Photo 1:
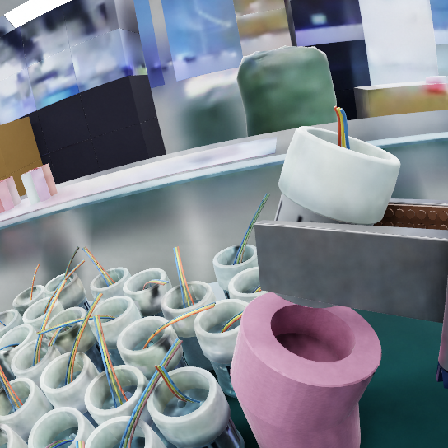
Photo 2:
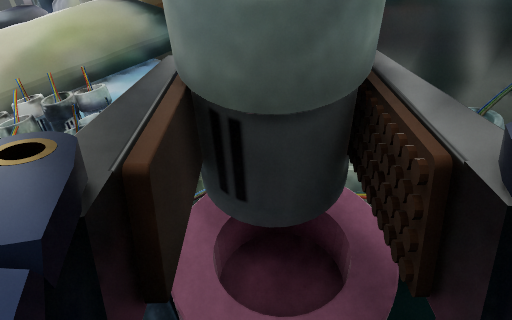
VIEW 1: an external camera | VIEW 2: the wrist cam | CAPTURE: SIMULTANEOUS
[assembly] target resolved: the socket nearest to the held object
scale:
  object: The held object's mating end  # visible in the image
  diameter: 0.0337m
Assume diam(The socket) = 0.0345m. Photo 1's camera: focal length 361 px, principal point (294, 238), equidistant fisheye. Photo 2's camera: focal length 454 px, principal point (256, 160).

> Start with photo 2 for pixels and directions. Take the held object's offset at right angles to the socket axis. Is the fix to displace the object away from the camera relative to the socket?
No
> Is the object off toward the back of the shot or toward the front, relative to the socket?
Toward the back
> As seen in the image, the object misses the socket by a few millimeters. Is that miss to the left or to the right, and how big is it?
To the left, 2 mm
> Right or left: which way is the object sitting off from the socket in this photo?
left
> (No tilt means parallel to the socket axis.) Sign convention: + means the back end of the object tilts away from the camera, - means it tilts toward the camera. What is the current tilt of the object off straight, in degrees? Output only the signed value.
-2
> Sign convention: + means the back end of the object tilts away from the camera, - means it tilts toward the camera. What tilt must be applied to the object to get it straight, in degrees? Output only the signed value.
+2
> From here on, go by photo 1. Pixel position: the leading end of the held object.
(303, 280)
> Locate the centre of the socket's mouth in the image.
(313, 330)
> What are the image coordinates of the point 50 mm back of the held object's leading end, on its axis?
(347, 149)
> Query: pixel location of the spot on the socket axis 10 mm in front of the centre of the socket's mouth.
(321, 311)
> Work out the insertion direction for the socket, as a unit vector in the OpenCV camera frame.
[-0.25, 0.88, 0.40]
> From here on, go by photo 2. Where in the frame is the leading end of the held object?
(273, 169)
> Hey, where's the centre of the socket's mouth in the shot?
(281, 251)
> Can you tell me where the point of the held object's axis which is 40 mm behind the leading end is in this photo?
(273, 13)
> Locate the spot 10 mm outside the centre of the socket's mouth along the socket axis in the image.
(282, 227)
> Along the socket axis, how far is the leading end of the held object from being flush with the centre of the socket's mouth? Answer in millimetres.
20 mm
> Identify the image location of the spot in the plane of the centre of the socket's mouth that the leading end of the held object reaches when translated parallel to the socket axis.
(273, 219)
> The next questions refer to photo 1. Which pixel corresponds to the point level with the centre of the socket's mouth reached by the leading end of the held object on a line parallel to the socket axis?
(290, 321)
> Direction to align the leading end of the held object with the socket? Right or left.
right
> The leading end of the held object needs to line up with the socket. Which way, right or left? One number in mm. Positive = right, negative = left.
+10
